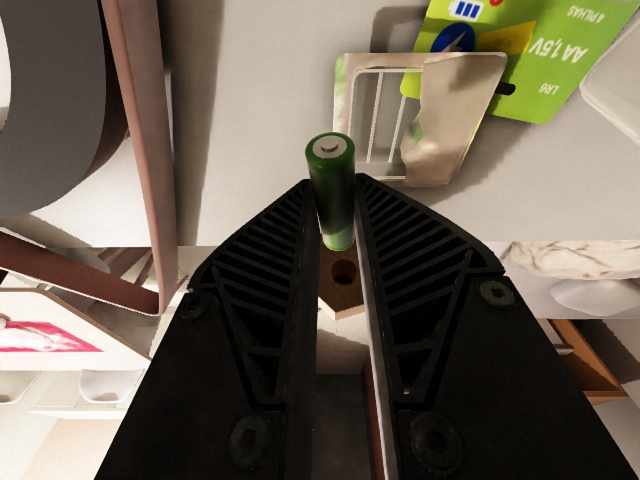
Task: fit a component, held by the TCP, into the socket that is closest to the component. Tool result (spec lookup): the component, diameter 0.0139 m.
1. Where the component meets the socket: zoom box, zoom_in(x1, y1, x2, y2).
zoom_in(230, 160, 430, 360)
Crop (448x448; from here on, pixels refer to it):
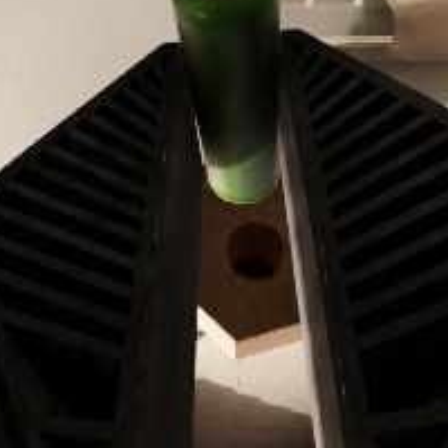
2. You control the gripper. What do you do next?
Tilt the component's rear end 4 degrees right and 5 degrees to the near side, pivoting on its leading end. Shift the component 3.9 mm right and 4.4 mm to the near side. Then push it straight in.
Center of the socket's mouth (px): [255, 249]
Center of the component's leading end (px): [243, 175]
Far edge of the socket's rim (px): [257, 222]
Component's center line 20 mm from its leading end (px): [237, 115]
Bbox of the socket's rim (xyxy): [225, 222, 285, 279]
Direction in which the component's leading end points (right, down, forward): [0.12, 0.51, 0.85]
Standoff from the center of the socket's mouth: 33.7 mm
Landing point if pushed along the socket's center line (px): [241, 232]
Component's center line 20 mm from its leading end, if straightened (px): [245, 123]
